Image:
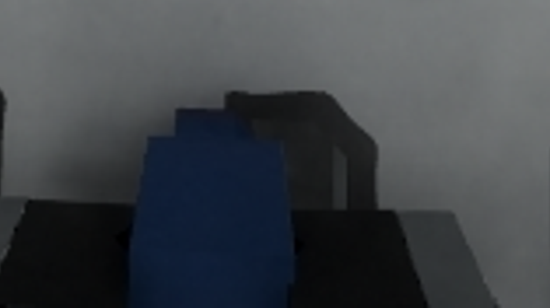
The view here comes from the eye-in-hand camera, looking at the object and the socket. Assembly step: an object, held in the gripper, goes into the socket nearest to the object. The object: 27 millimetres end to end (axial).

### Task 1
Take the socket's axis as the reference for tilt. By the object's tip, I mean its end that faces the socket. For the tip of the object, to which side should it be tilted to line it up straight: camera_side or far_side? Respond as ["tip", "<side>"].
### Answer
["tip", "far_side"]
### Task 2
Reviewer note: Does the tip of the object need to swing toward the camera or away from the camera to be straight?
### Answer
The tip needs to swing 7° away from the camera.
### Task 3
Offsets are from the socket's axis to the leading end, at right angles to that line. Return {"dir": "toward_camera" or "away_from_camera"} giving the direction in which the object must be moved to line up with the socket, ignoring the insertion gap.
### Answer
{"dir": "away_from_camera"}
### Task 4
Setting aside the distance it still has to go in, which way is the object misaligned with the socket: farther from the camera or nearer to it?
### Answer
Nearer
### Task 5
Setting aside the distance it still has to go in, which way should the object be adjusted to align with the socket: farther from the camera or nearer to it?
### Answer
Farther
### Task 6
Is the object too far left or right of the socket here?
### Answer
left
